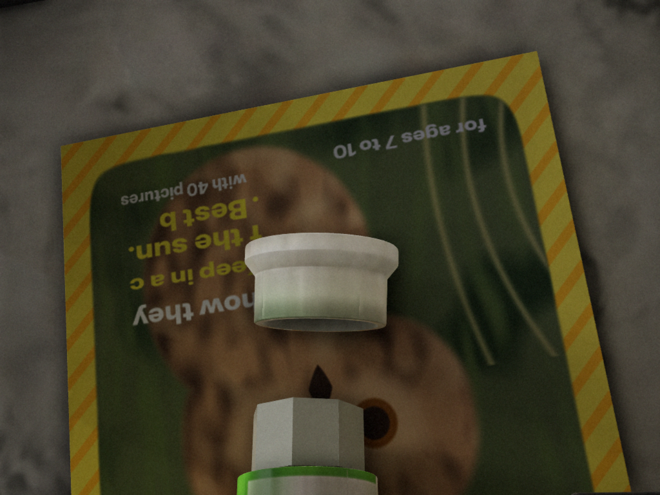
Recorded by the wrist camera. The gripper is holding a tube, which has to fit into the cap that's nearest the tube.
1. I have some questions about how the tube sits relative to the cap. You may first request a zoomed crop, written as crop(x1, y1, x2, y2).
crop(190, 255, 430, 495)
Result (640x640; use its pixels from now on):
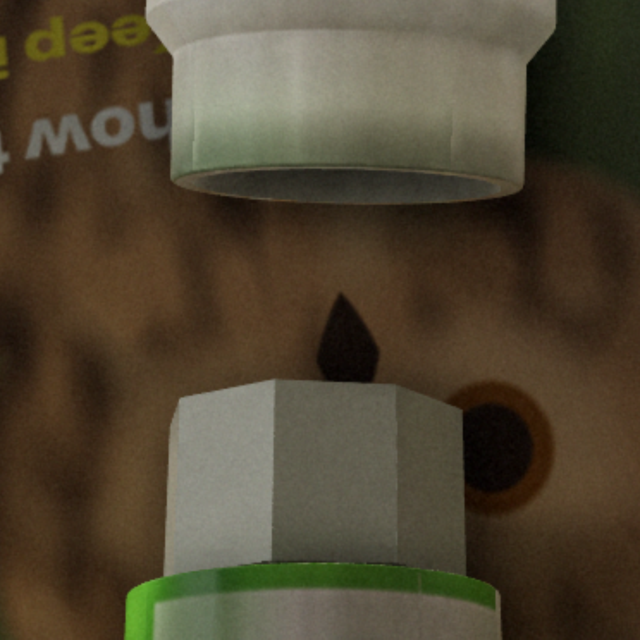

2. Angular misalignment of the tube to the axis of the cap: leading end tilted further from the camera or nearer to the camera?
Further

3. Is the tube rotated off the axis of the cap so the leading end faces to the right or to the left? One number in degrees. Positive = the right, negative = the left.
-1

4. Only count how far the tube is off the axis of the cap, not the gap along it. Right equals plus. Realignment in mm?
2.2 mm

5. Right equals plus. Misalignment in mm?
-2.2 mm

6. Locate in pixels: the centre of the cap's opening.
[347, 186]

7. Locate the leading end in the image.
[314, 417]

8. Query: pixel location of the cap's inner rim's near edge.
[348, 168]

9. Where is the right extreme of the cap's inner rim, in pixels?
[502, 190]

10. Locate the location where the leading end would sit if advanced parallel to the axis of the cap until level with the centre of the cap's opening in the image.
[319, 185]

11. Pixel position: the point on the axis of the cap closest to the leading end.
[341, 418]
